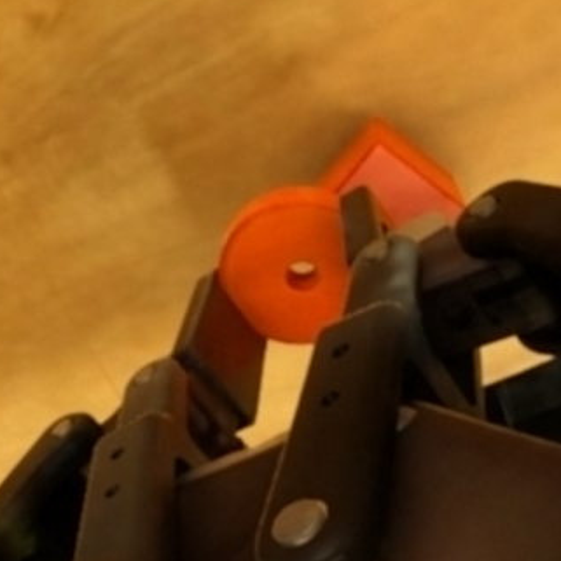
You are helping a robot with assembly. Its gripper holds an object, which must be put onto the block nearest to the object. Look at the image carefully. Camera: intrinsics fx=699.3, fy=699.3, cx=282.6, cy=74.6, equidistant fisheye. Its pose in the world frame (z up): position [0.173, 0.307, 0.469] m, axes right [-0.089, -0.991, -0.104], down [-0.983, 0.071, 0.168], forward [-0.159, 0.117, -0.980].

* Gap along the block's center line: 26.3 mm
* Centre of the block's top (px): [391, 215]
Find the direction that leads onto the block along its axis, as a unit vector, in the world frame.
[0.00, 0.00, -1.00]
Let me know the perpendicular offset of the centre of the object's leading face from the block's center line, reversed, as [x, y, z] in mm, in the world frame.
[-0.5, -22.6, 0.0]
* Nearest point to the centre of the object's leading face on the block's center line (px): [396, 255]
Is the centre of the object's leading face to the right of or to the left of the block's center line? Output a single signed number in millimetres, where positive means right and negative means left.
-22.6
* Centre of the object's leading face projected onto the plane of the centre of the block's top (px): [308, 218]
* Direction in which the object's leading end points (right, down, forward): [0.03, -0.18, 0.98]
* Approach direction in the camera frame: [0.10, -0.17, 0.98]
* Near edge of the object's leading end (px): [301, 185]
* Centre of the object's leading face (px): [300, 258]
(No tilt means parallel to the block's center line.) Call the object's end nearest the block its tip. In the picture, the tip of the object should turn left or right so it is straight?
right
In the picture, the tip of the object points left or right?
left
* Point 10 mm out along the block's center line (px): [393, 229]
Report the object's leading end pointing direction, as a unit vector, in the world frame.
[0.02, 0.07, -1.00]
